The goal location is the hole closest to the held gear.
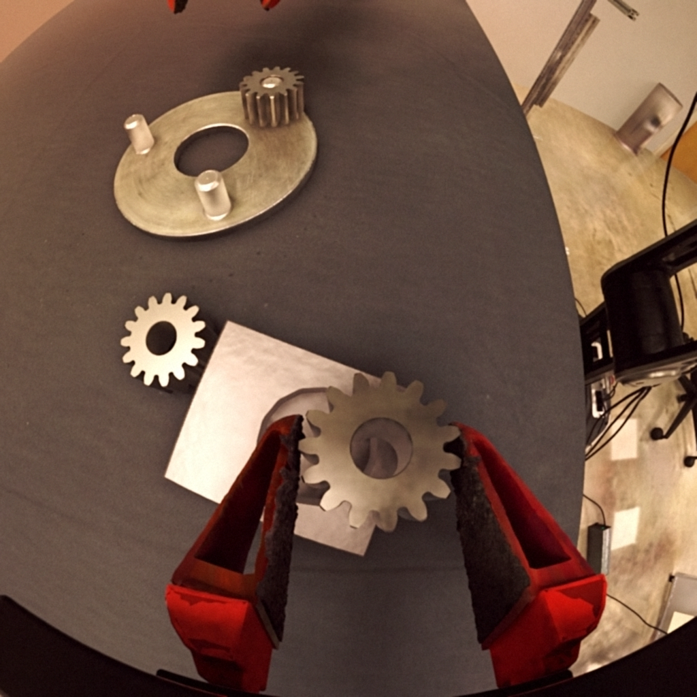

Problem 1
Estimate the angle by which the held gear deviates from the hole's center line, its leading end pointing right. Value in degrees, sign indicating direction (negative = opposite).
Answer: 5
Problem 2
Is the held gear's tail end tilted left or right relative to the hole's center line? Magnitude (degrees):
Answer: 5° left
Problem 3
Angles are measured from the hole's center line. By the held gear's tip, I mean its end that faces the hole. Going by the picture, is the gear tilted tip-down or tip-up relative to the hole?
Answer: tip-down
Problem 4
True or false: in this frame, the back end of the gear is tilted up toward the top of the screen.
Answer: True
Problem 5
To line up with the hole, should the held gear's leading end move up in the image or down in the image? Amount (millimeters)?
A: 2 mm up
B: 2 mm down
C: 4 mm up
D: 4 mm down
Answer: C
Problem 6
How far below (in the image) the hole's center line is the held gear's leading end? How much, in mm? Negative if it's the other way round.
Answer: 4
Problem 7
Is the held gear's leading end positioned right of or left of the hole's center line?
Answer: Right
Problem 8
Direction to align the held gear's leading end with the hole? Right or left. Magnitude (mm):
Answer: 18 mm left
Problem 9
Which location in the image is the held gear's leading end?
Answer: (374, 460)
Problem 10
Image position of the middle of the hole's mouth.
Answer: (316, 446)
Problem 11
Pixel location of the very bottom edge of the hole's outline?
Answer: (316, 506)
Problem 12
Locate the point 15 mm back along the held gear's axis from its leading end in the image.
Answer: (378, 454)
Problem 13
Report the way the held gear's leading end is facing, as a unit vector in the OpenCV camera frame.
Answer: [-0.01, 0.44, 0.90]
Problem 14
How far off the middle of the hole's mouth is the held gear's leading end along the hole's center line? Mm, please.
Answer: Hard to tell from nearly end-on: probably 2 to 16 mm. A look from the side would help.
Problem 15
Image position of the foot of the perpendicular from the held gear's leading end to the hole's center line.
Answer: (317, 448)
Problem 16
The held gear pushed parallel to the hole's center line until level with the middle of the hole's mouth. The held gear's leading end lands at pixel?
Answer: (367, 458)
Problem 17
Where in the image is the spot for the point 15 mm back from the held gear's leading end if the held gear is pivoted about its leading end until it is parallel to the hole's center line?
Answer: (383, 464)
